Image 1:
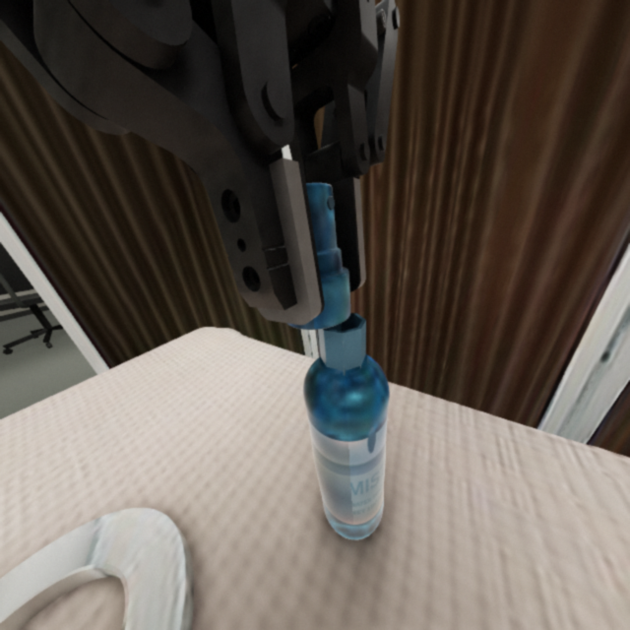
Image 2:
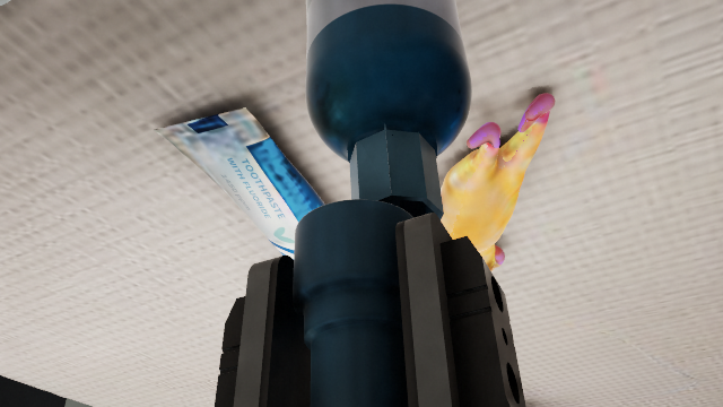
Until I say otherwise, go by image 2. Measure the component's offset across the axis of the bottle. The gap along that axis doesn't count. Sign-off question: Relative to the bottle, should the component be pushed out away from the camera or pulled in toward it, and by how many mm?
Out away from the camera, 3 mm

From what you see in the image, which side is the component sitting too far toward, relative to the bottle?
The left
